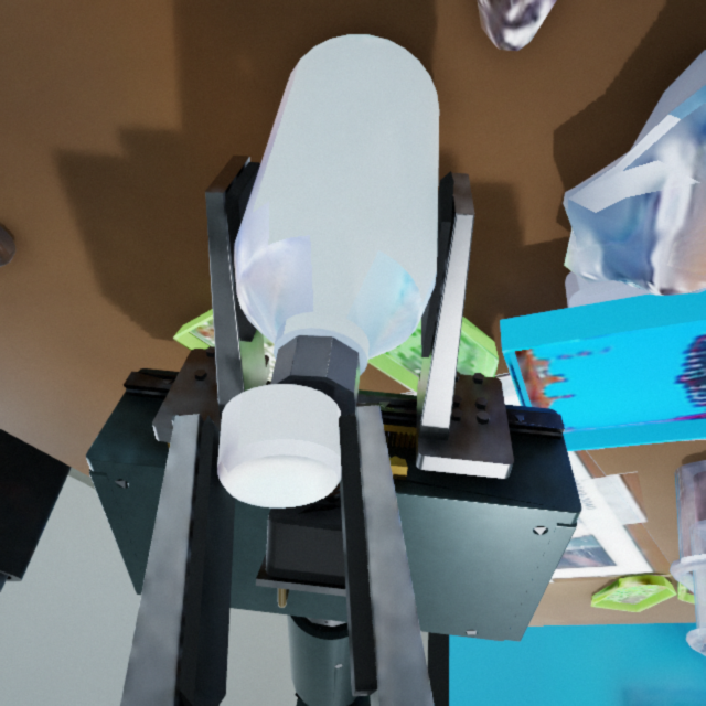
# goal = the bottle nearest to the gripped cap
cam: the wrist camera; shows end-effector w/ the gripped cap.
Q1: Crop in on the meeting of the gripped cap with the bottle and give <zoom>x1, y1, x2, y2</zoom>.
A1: <zoom>170, 340, 380, 550</zoom>
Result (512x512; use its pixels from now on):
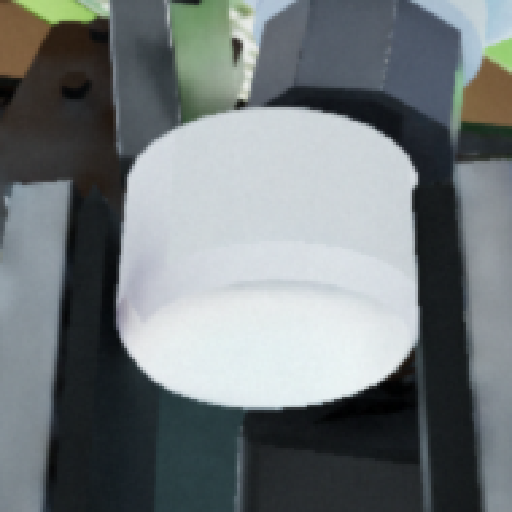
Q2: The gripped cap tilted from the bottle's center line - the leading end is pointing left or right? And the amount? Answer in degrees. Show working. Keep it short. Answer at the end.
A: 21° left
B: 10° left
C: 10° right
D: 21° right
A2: Leading end at [274, 194]
10 mm back along its center line: [273, 311]
If it were straight, that would be at [249, 314]
The difference has a component of 23.6 px right
At about 14.07 px/mm, that's 23.6 / 14.07 = 1.7 mm
Its tail end leans asin(1.7 / 10) = 10° that way, so its leading end points left
So: B
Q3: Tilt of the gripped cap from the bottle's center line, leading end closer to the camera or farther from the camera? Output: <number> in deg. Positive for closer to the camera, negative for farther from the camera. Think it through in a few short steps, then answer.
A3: If it were straight, the gripped cap would be seen about 61° from end-on
It's seen about 56° from end-on
Its tail end leans 61 - 56 = 5° closer to the camera, so its leading end points farther from the camera
So: -5
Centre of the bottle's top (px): [350, 145]
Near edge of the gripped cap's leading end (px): [285, 107]
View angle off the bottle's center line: 59°
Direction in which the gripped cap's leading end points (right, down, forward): [-0.08, -0.76, 0.64]
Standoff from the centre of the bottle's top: 5.1 mm
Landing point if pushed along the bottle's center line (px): [286, 137]
